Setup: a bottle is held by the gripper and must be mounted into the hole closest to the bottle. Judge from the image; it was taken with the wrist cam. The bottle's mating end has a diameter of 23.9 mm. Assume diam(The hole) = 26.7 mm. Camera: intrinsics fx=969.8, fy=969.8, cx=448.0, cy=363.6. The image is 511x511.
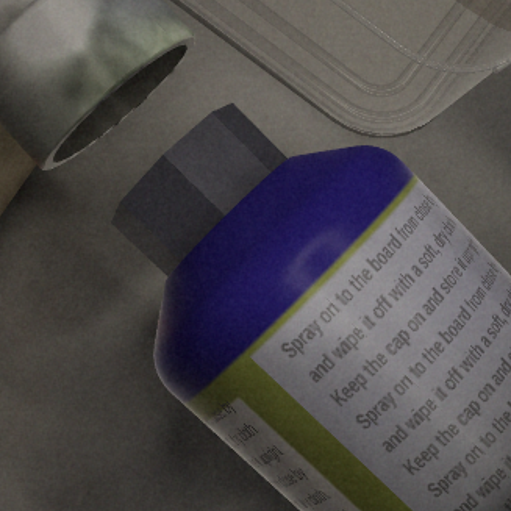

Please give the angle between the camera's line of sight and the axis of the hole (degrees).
82.6 deg
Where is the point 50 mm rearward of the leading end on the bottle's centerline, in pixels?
(403, 389)
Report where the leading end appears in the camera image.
(172, 162)
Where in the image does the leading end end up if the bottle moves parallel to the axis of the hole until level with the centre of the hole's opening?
(115, 101)
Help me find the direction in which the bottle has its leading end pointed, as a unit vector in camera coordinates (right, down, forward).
[-0.69, -0.69, -0.21]
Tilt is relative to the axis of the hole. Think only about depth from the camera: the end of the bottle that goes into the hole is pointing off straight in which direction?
Away from the camera
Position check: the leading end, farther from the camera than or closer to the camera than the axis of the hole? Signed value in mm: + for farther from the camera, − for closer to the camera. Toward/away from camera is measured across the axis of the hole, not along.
-6
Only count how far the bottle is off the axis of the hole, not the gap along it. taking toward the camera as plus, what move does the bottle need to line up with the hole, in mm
-6 mm
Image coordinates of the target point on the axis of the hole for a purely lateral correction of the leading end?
(175, 162)
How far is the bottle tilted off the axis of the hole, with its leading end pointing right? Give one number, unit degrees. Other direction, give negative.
-2.9
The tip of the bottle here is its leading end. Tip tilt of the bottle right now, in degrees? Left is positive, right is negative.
+2.9°
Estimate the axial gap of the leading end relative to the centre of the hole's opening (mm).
12 mm
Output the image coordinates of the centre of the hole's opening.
(120, 103)
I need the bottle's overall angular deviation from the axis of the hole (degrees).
4.6 deg
